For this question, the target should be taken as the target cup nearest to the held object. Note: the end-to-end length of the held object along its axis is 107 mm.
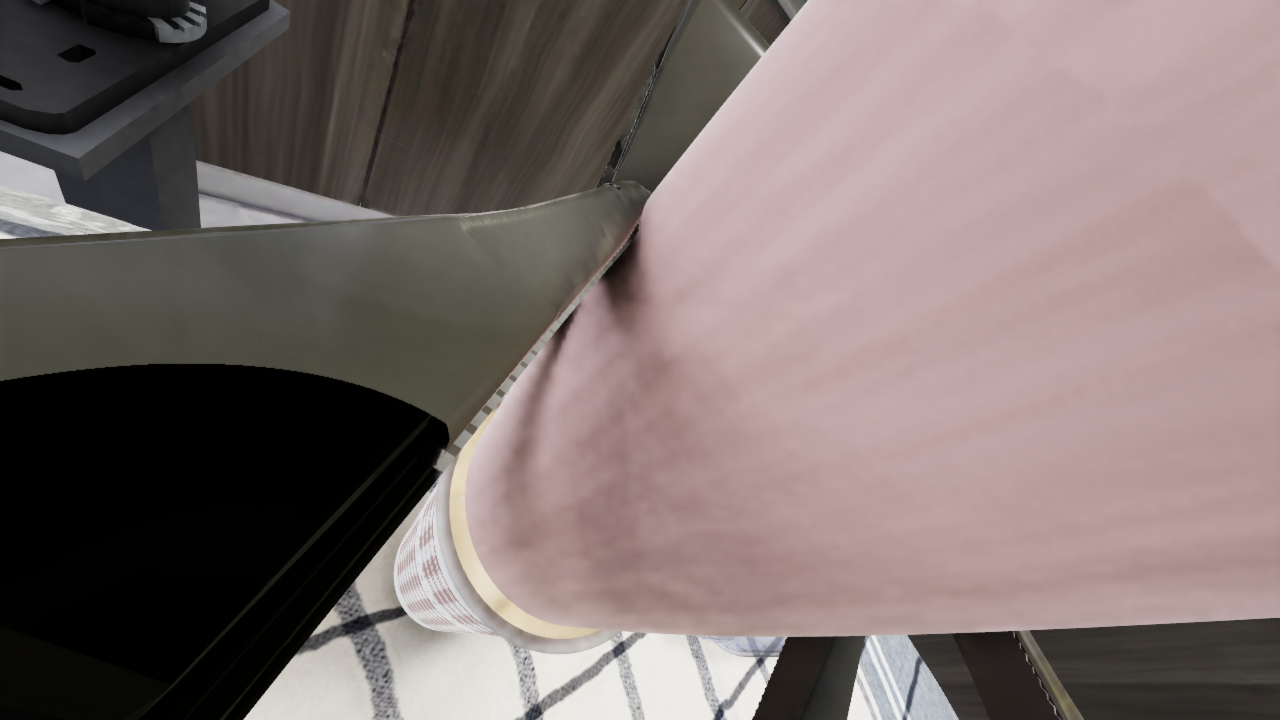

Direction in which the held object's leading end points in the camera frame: [-0.63, 0.50, 0.59]
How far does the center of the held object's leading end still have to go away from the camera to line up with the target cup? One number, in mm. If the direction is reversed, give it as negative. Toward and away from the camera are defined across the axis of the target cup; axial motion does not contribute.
5.1
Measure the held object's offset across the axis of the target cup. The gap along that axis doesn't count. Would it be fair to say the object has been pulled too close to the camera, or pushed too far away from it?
pulled
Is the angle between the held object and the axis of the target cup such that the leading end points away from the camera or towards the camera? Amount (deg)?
0 degrees
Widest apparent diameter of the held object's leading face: 231 px
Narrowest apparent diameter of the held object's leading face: 191 px
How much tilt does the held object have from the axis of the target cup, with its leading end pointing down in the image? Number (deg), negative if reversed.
0
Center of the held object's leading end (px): (575, 494)
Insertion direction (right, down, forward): [-0.62, 0.51, 0.60]
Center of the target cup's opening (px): (574, 495)
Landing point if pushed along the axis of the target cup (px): (560, 503)
